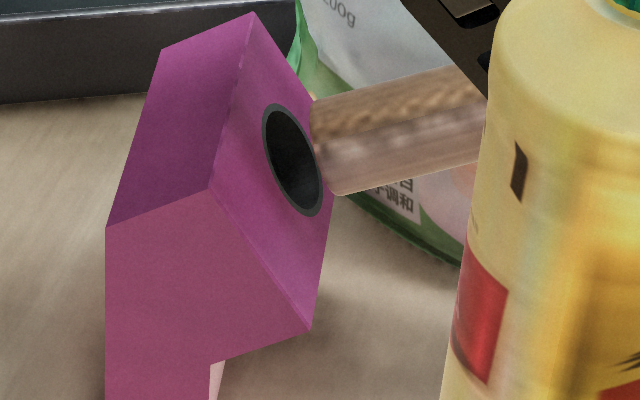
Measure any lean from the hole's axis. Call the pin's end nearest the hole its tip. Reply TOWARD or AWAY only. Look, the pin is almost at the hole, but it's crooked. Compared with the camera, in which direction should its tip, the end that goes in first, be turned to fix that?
AWAY
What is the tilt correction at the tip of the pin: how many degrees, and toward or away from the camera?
8.1° away from the camera
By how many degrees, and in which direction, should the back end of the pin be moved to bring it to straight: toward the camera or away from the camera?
8.1°, toward the camera
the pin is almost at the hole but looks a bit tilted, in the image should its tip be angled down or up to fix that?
its tip should be angled down.
